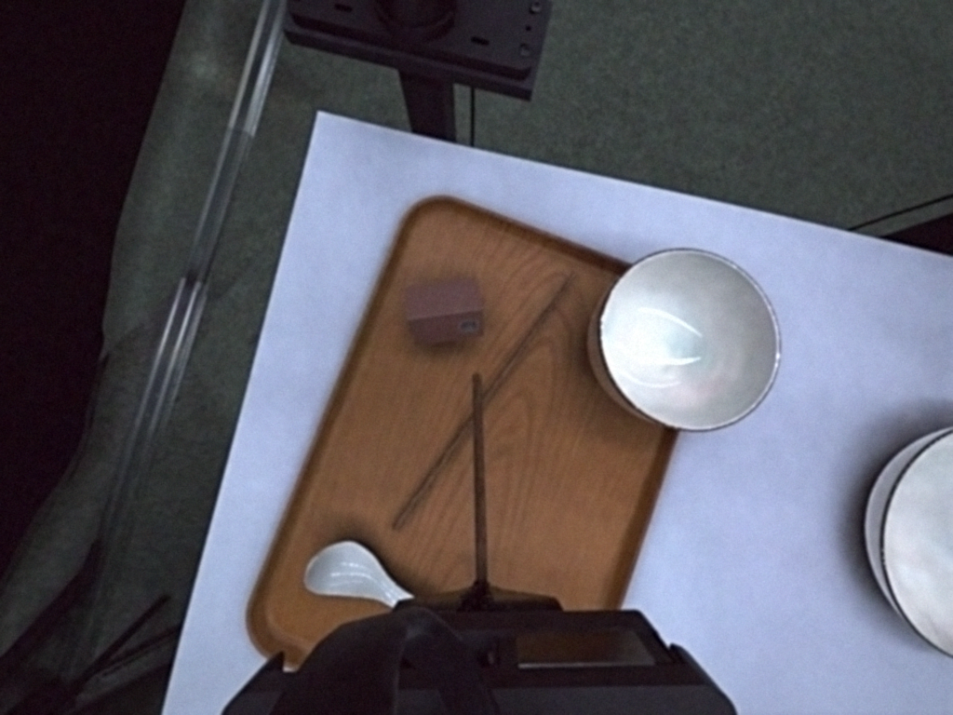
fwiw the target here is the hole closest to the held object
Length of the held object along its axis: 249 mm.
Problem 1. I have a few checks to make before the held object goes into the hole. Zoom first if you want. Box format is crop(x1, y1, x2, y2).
crop(410, 290, 540, 420)
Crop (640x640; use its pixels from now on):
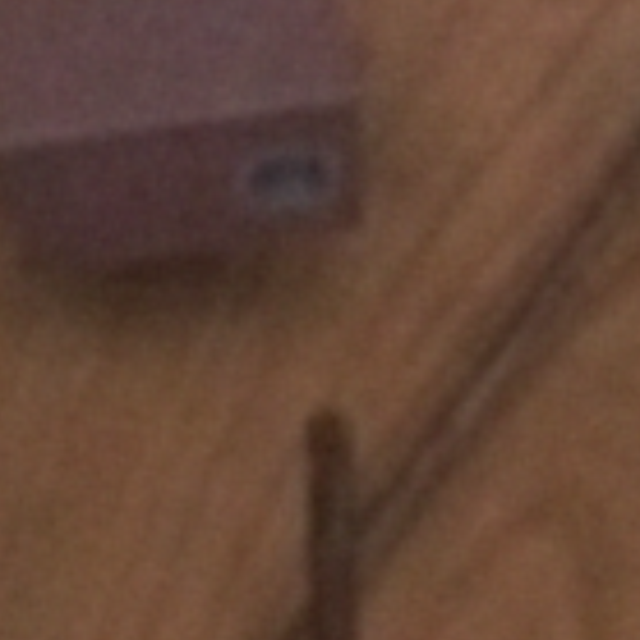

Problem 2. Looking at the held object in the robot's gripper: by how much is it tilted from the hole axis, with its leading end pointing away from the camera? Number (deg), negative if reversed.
3

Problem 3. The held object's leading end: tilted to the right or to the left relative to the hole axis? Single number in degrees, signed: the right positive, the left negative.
8

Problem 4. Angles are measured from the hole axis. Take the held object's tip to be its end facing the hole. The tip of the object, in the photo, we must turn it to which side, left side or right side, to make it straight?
left

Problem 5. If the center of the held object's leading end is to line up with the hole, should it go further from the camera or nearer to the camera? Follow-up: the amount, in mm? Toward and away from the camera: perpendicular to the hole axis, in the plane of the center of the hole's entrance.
5.9 mm nearer

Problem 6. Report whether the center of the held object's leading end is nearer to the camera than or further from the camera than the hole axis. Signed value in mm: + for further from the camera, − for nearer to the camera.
5.9
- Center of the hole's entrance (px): (288, 179)
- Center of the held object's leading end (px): (328, 421)
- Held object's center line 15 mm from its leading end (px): (331, 524)
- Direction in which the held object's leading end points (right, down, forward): [-0.02, -0.85, 0.53]
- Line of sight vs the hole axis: 55°
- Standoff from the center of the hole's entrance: 35.1 mm
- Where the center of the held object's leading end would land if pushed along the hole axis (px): (289, 203)
